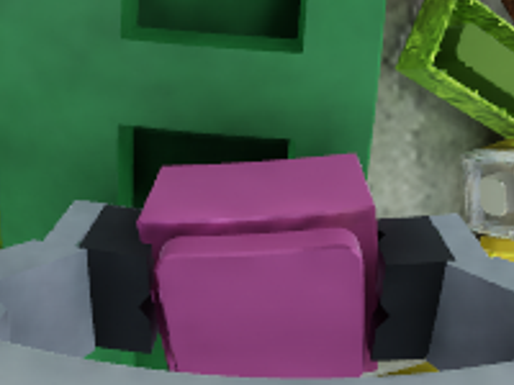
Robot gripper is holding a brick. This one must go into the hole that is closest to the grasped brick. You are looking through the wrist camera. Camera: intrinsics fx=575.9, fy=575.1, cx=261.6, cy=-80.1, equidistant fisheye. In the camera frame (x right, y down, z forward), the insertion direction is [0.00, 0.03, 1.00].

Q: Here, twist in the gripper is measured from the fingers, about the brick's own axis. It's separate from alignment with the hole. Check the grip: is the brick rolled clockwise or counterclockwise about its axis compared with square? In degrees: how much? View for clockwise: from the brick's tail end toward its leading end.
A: 7.2° counterclockwise
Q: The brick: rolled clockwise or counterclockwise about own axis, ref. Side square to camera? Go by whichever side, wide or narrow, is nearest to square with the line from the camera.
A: counterclockwise
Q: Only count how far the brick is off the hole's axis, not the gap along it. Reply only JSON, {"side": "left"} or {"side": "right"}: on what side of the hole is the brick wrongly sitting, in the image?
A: {"side": "right"}
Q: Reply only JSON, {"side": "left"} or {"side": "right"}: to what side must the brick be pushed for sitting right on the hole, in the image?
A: {"side": "left"}
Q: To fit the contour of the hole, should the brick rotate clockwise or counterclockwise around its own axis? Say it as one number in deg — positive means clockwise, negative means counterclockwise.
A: 8.9
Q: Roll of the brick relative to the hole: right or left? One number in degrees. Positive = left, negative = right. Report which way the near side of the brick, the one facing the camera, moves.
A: 8.9
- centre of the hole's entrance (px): [201, 211]
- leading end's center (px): [266, 242]
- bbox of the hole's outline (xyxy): [117, 123, 295, 285]
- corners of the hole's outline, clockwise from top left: [117, 123], [295, 139], [281, 285], [118, 269]
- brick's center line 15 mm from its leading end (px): [265, 293]
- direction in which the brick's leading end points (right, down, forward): [0.01, 0.00, 1.00]
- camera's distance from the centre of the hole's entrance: 11.2 cm
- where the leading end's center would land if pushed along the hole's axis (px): [265, 213]
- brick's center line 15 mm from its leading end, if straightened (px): [267, 291]
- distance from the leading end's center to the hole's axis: 1.20 cm
